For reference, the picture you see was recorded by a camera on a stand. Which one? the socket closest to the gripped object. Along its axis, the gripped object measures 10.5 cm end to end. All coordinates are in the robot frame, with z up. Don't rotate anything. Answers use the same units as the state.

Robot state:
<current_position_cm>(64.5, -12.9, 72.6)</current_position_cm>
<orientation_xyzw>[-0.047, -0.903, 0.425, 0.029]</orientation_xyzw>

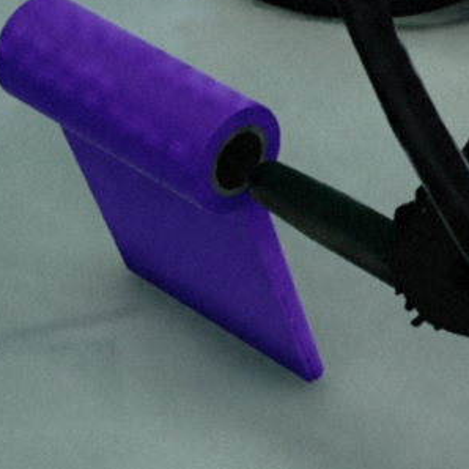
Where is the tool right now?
(64.5, -12.9, 72.6)
